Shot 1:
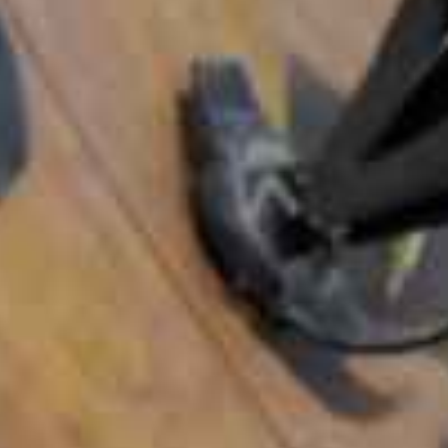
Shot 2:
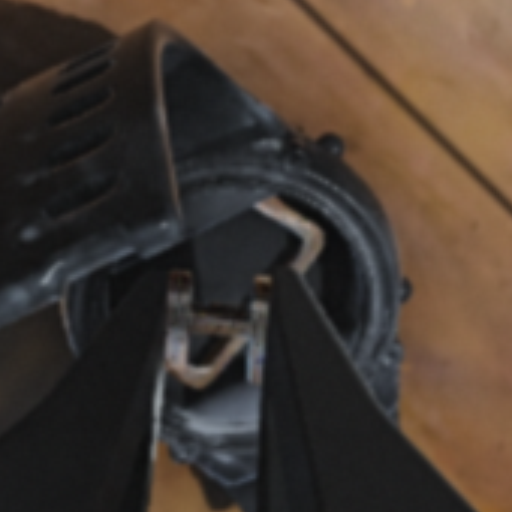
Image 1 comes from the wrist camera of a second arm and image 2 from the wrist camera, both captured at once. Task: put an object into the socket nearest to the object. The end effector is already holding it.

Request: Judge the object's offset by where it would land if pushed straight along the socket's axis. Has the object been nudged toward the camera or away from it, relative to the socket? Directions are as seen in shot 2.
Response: Toward it
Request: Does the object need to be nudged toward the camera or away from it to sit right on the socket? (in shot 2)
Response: Away from it
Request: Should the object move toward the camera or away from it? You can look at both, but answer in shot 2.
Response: away
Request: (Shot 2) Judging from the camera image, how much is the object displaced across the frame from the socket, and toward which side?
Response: 2.2 mm toward the left
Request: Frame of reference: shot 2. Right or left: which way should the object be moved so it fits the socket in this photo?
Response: right
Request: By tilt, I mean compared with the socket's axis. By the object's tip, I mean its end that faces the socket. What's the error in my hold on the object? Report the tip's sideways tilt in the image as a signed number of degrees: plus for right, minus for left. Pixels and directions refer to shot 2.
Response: 7°
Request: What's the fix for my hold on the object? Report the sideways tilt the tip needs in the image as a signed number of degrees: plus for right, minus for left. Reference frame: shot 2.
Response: -7°
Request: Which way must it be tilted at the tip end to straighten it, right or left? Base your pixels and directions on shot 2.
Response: left
